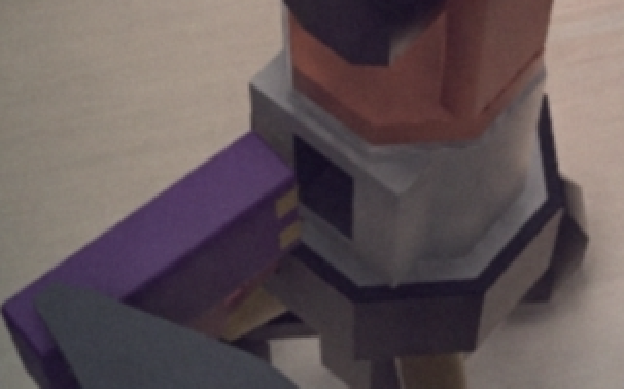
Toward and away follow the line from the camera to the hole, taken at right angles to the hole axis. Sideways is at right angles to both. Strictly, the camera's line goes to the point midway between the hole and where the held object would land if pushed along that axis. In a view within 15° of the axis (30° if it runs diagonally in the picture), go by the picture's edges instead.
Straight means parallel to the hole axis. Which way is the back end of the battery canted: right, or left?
It's canted left.

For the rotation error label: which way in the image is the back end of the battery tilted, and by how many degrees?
Left, 9°

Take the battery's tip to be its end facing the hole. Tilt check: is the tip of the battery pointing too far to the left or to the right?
right

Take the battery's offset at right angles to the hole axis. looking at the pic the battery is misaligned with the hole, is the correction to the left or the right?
to the right
